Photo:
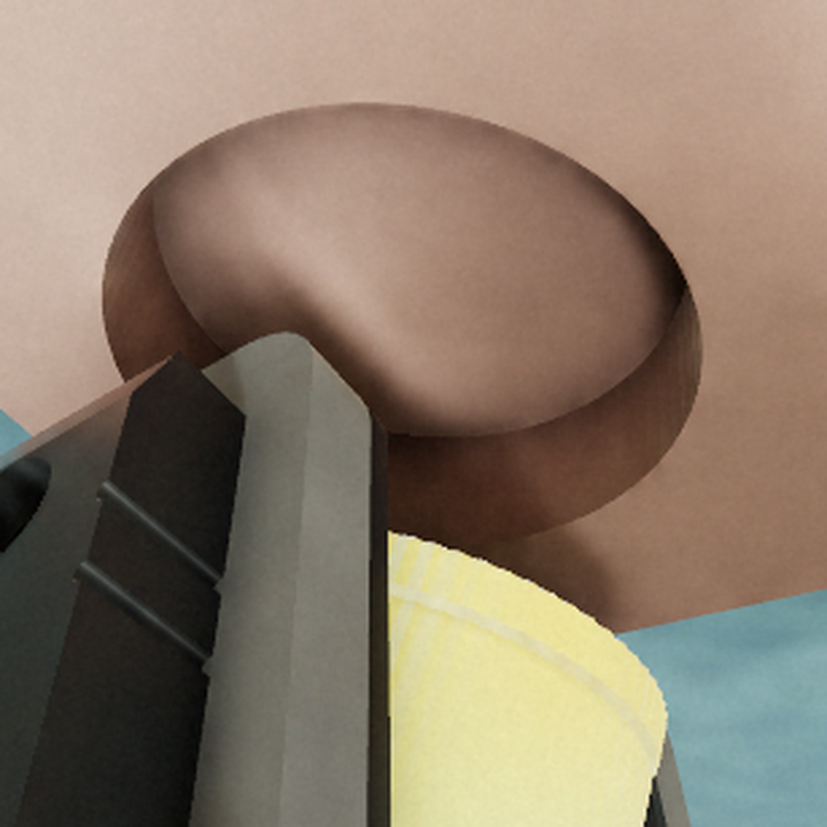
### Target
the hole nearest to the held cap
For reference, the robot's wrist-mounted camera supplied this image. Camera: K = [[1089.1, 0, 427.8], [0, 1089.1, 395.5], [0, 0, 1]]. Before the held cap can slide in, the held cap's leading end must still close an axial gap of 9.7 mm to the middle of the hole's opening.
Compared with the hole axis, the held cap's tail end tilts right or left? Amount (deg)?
left, 10.0°
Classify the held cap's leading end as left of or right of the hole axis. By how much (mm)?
right, 4.0 mm
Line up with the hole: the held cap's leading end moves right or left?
left
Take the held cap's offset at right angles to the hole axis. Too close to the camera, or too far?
Too far.
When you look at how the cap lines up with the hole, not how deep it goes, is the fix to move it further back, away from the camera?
No
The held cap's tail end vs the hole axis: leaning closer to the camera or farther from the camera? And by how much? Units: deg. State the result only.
farther, 8.4°
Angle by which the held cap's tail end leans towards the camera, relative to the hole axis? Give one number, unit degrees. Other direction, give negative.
-8.4
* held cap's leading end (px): (417, 657)
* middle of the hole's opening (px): (396, 367)
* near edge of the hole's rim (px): (429, 108)
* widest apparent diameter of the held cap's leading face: 505 px
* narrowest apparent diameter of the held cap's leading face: 194 px
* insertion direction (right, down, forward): [0.11, -0.71, 0.69]
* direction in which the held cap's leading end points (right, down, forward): [0.30, -0.77, 0.57]
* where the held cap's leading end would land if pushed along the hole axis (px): (434, 532)
